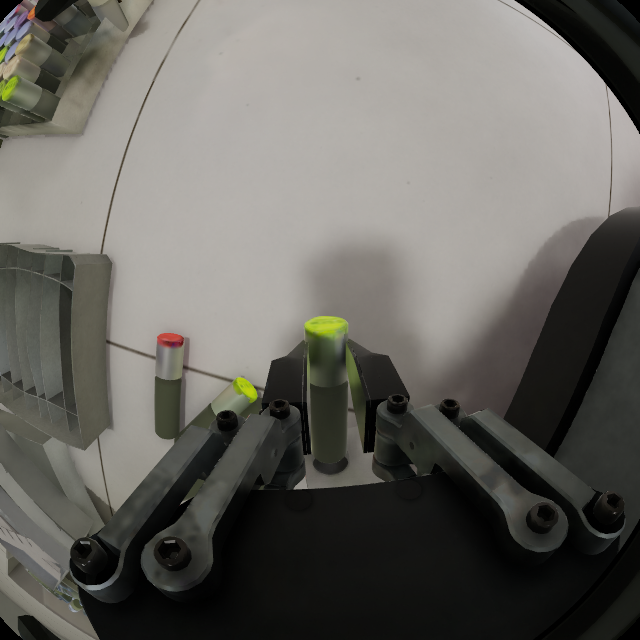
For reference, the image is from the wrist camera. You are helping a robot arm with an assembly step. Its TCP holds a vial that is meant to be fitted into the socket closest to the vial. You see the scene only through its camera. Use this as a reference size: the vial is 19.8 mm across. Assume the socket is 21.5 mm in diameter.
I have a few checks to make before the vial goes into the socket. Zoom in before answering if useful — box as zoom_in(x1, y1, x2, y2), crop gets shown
zoom_in(240, 320, 450, 530)
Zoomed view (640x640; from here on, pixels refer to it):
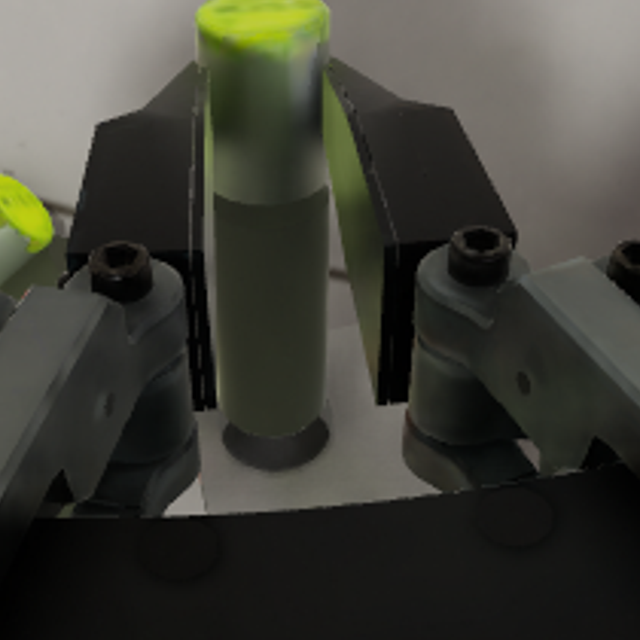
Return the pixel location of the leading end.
(272, 403)
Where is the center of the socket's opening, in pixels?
(275, 420)
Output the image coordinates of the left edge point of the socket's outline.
(216, 422)
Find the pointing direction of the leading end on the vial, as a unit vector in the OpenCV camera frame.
[0.03, 0.94, 0.34]
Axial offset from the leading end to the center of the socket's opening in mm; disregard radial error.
3.9 mm
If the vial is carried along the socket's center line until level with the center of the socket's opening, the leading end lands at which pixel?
(273, 412)
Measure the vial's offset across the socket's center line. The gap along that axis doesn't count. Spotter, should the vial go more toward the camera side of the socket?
Yes
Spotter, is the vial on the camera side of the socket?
No
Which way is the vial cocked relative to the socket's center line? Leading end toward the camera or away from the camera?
Toward
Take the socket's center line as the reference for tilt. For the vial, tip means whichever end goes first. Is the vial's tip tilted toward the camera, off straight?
Yes.
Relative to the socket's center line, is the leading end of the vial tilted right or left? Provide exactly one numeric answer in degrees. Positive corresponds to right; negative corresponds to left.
-1
